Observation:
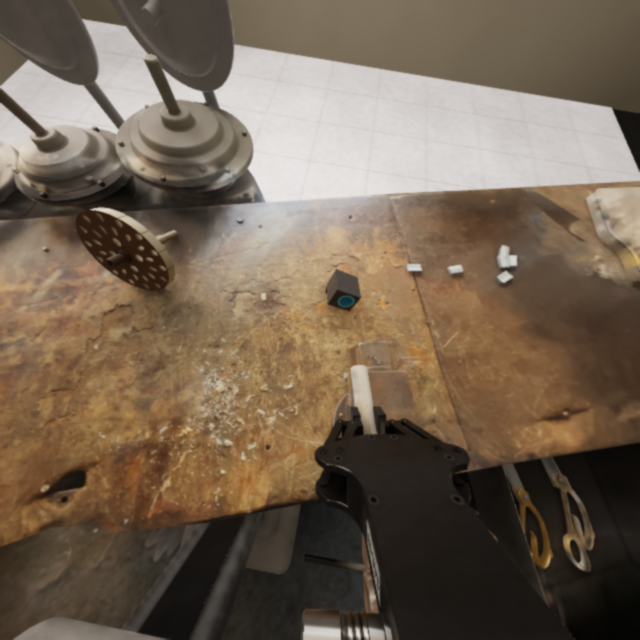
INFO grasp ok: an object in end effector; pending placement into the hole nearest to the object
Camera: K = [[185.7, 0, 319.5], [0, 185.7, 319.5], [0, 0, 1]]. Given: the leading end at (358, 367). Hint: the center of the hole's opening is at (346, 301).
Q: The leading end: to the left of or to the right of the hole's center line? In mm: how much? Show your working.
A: Leading end at (358, 367), hole at (346, 301)
Gap along the axis ≈ 115.8 mm
Pushed straight in, it lands at (349, 295)
Its miss has a component of 4.5 px to the right
Scale that way ≈ 0.66 px/mm
Offset = 4.5 / 0.66 = 6.8 mm
Final answer: 6.8 mm right
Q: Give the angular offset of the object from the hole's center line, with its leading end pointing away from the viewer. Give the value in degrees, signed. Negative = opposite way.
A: -5
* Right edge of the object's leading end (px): (367, 367)
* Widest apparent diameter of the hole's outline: 14 px
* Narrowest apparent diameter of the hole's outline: 9 px
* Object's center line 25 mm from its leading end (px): (361, 391)
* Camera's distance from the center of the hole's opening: 29.4 cm
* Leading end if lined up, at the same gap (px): (353, 372)
